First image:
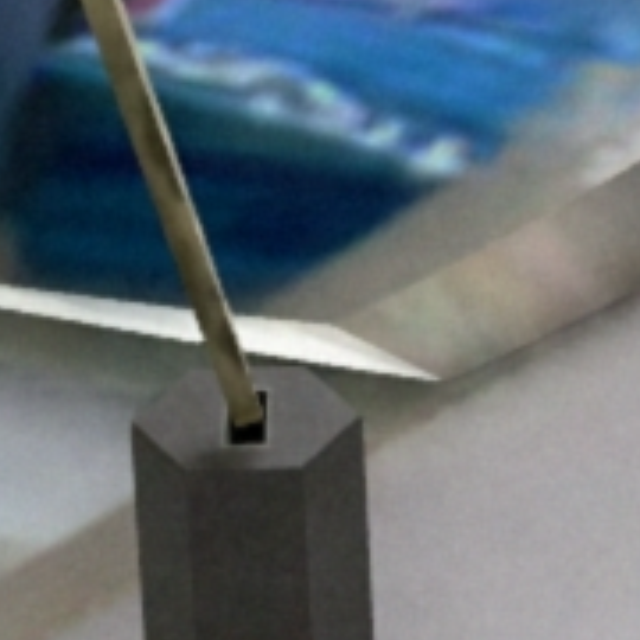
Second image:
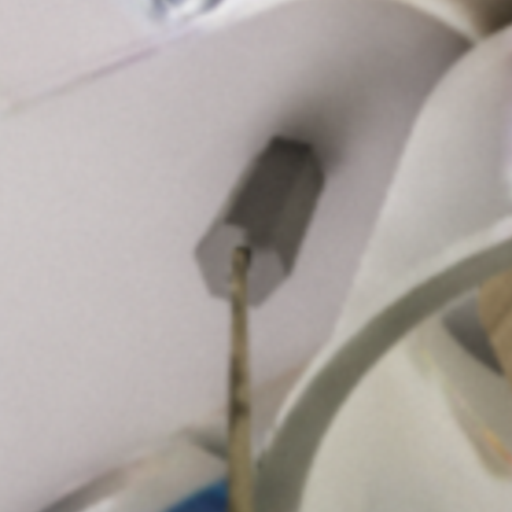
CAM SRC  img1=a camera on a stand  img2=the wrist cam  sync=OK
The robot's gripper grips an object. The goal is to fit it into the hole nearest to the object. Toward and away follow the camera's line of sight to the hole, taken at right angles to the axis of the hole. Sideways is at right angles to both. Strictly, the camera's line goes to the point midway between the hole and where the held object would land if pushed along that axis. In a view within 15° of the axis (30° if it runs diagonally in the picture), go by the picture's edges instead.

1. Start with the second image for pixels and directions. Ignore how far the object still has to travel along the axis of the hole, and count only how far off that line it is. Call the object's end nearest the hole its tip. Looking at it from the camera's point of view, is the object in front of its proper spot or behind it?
front
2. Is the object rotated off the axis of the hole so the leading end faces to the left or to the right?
left
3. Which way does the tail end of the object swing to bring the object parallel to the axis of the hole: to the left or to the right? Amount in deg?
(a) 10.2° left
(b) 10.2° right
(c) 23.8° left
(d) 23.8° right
a
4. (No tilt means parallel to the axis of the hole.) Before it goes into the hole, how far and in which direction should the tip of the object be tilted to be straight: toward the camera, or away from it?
10.2° toward the camera
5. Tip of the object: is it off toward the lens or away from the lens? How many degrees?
Away from the lens, 10.2°
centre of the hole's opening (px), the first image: [246, 417]
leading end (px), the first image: [248, 419]
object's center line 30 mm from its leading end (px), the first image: [122, 56]
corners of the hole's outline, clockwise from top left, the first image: [227, 392], [267, 391], [265, 443], [224, 444]
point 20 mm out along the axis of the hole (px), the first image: [230, 149]
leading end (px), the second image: [238, 253]
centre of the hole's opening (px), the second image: [240, 266]
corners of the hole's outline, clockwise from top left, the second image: [235, 245], [252, 249], [245, 287], [228, 282]
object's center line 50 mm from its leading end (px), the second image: [238, 455]
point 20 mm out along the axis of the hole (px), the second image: [204, 338]
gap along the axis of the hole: 1.7 mm
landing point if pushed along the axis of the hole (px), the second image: [241, 248]
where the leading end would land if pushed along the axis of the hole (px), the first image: [249, 441]
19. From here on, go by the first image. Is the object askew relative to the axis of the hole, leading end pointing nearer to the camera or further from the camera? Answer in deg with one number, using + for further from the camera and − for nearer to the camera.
6.7
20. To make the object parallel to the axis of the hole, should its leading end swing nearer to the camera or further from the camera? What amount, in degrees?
nearer, 6.7°
